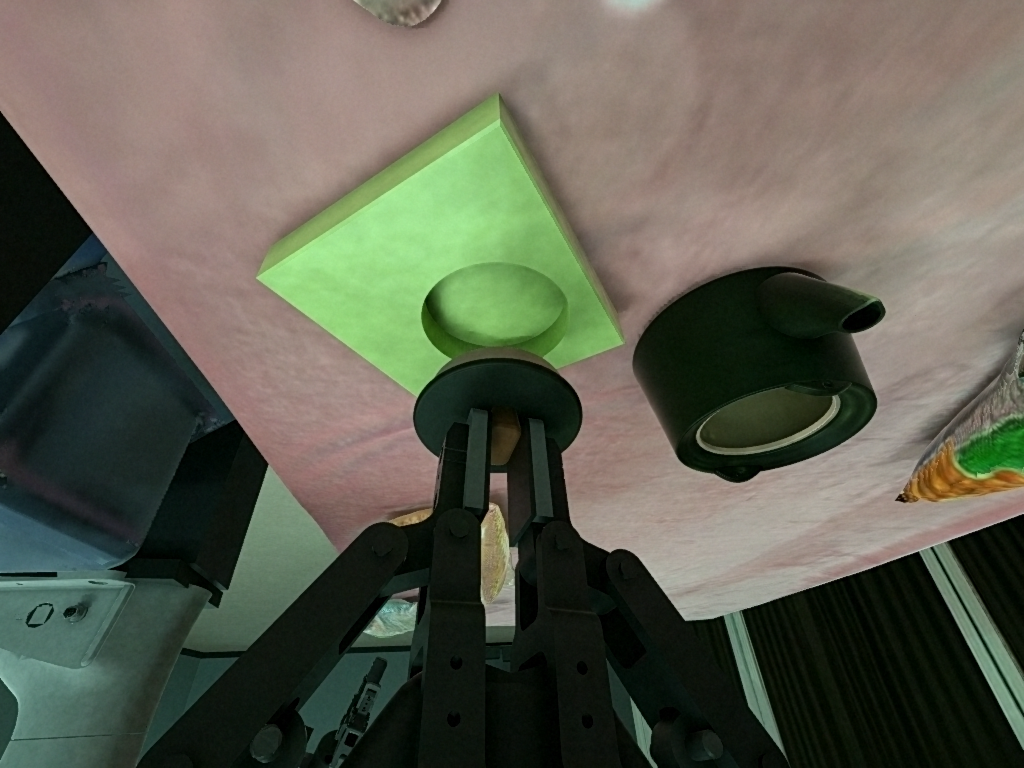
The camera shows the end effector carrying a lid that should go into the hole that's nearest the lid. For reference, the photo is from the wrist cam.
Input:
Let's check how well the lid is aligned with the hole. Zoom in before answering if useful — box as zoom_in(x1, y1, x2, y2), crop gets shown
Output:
zoom_in(340, 190, 640, 490)
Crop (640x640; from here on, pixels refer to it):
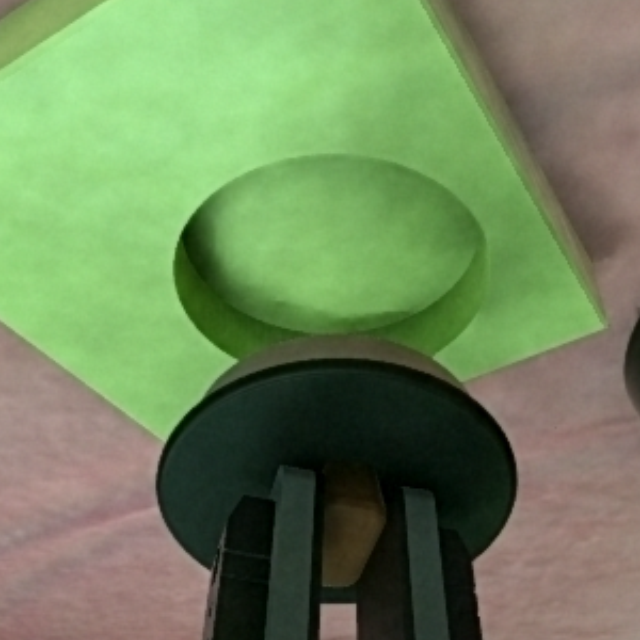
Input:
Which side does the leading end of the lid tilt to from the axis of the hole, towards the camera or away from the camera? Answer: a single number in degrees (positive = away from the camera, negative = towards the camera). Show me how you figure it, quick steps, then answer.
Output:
Leading end at [337, 443]
20 mm back along its center line: [338, 531]
If it were straight, that would be at [339, 542]
The difference has a component of 9.4 px towards the camera
At about 3.01 px/mm, that's 9.4 / 3.01 = 3.1 mm
Its rear end leans asin(3.1 / 20) = 9° that way, so its leading end points away from the camera
So: 9
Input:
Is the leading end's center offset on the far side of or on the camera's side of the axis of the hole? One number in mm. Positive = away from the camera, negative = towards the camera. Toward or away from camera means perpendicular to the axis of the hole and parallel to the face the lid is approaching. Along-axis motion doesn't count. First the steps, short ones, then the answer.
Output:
Leading end at [337, 443], hole at [333, 283]
Gap along the axis ≈ 35.1 mm
Pushed straight in, it lands at [333, 300]
Its miss has a component of 17.3 px away from the camera
Scale that way ≈ 3.54 px/mm
Offset = 17.3 / 3.54 = 4.9 mm
So: 4.9
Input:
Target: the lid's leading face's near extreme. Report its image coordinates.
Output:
[334, 331]
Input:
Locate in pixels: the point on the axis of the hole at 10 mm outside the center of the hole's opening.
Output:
[334, 320]
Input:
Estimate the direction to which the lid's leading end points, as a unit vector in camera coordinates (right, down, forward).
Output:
[-0.03, -0.70, 0.72]
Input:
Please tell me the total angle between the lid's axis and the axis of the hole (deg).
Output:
9 deg
